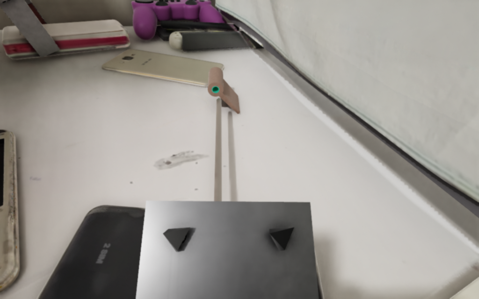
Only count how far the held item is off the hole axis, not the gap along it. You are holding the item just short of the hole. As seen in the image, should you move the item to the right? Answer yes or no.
No
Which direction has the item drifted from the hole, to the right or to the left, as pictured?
It has drifted to the right.
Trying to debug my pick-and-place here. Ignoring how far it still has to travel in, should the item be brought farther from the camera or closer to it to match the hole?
Closer
